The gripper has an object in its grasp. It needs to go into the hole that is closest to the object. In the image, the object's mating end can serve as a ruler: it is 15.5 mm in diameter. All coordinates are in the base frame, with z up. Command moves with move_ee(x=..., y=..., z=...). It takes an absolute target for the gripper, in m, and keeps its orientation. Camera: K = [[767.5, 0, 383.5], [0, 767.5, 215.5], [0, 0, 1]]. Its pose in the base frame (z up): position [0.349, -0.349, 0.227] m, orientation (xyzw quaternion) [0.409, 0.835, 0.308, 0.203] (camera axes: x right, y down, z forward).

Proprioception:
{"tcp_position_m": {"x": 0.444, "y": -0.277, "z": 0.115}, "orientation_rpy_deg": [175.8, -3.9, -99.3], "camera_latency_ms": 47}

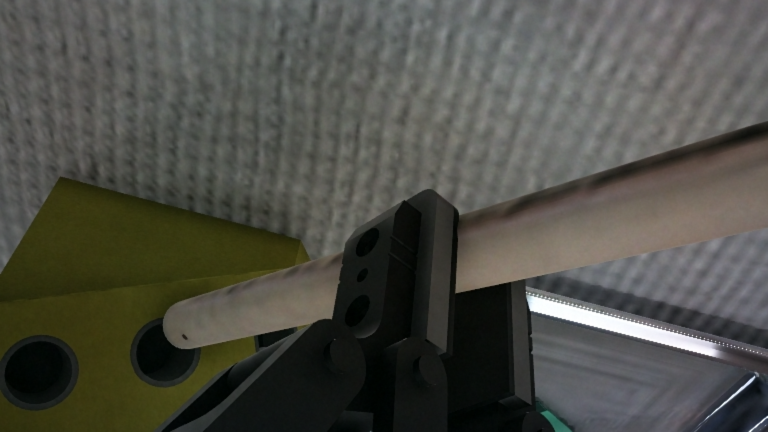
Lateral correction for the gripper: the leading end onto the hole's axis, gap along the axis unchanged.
move_ee(x=0.449, y=-0.277, z=0.123)
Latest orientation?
[175.8, -3.9, -99.3]
